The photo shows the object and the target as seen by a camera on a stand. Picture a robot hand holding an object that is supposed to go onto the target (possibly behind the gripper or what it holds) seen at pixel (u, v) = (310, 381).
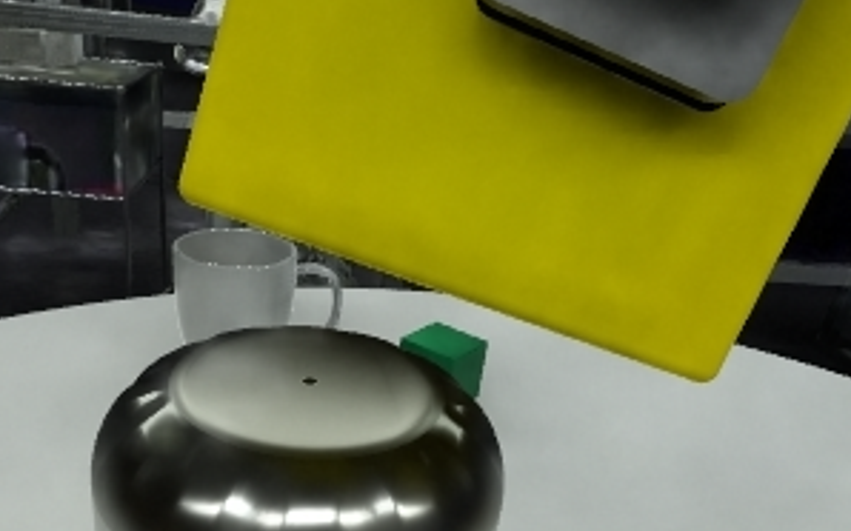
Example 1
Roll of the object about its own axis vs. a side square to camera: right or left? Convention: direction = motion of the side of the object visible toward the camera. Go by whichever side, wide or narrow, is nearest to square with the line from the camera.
Right
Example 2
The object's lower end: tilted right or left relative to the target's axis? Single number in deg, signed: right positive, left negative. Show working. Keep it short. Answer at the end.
Lower end at (441, 251)
20 mm back along its center line: (507, 74)
If it were straight, that would be at (468, 64)
The difference has a component of 42.8 px right
At about 9.55 px/mm, that's 42.8 / 9.55 = 4.5 mm
Its top leans asin(4.5 / 20) = 13° that way, so its lower end points left
Answer: -13
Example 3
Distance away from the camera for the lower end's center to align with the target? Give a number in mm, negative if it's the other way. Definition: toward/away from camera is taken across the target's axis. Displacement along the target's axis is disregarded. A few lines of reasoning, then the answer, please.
Lower end at (441, 251), target at (310, 381)
Gap along the axis ≈ 10.1 mm
Pushed straight on, it lands at (429, 331)
Its miss has a component of 62.2 px away from the camera
Scale that way ≈ 3.9 px/mm
Offset = 62.2 / 3.9 = 15.9 mm
Answer: -15.9
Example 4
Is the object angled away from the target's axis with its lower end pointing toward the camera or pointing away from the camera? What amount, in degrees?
Toward, 8°
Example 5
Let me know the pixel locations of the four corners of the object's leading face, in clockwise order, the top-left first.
(169, 199), (274, 164), (593, 280), (715, 392)
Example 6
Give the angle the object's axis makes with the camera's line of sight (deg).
82°
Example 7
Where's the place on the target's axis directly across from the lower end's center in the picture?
(317, 288)
